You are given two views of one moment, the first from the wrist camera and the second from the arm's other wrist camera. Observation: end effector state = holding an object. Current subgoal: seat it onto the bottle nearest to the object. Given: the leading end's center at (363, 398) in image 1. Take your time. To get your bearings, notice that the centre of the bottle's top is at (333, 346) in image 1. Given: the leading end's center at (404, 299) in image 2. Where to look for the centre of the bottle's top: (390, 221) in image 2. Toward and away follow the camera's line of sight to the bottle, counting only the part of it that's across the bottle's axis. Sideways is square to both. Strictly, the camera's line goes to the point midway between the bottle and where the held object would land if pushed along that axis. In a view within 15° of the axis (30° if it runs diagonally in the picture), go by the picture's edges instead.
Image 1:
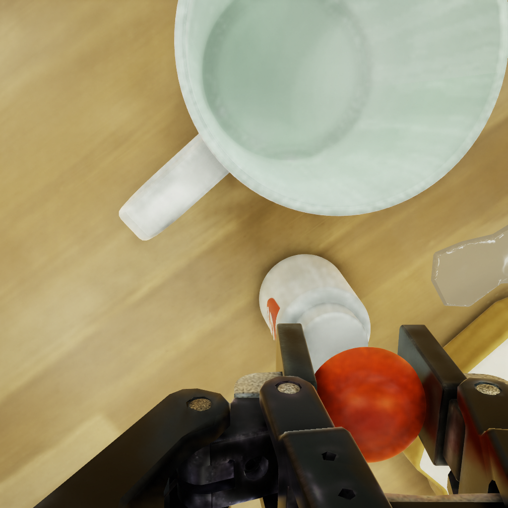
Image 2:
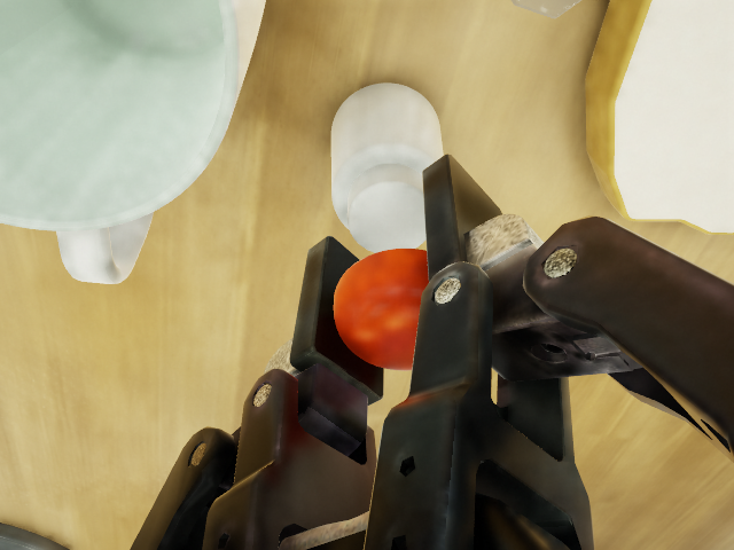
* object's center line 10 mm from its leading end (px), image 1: (371, 420)
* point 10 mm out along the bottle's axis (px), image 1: (342, 360)
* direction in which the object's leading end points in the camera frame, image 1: [-0.02, -0.28, 0.96]
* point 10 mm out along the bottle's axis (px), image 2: (392, 244)
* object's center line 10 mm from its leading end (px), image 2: (405, 335)
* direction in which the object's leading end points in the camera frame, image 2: [0.03, -0.69, 0.73]
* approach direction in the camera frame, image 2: [0.00, -0.61, 0.79]
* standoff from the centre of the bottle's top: 29.0 mm
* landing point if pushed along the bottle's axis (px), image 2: (398, 225)
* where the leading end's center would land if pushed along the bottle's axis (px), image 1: (335, 353)

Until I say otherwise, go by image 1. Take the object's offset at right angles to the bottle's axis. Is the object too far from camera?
Yes

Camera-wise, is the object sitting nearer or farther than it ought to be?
farther
